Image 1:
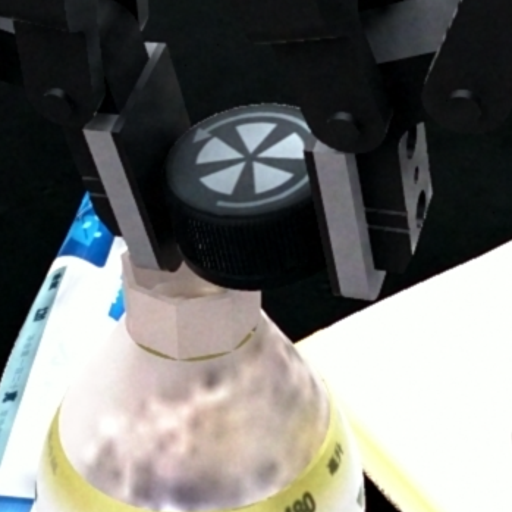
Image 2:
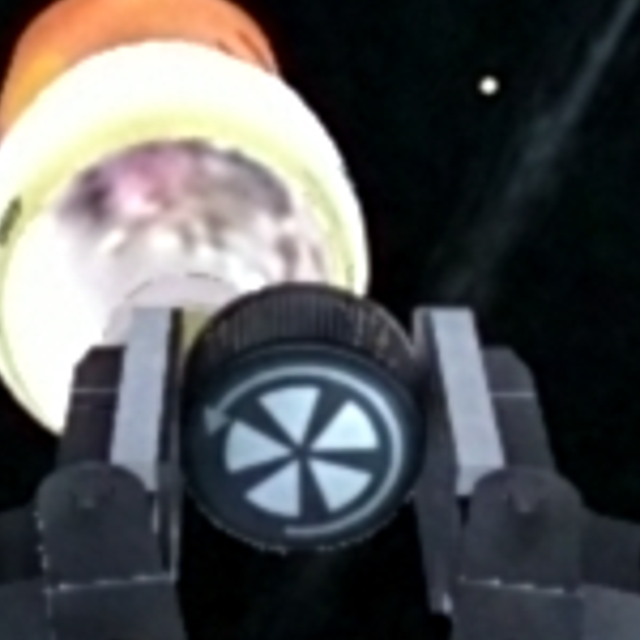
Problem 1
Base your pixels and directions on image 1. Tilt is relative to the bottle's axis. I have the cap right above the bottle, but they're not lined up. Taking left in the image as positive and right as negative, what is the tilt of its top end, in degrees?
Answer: 9°
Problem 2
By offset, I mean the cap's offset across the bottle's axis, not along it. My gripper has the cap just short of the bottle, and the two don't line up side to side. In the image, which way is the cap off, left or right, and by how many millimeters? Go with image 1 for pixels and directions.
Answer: Right, 13.7 mm
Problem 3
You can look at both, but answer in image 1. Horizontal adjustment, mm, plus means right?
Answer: -13.7 mm
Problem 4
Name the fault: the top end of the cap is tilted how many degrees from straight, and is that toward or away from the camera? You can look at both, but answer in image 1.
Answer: 7 degrees toward the camera
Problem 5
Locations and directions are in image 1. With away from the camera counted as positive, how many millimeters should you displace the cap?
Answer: 2.6 mm
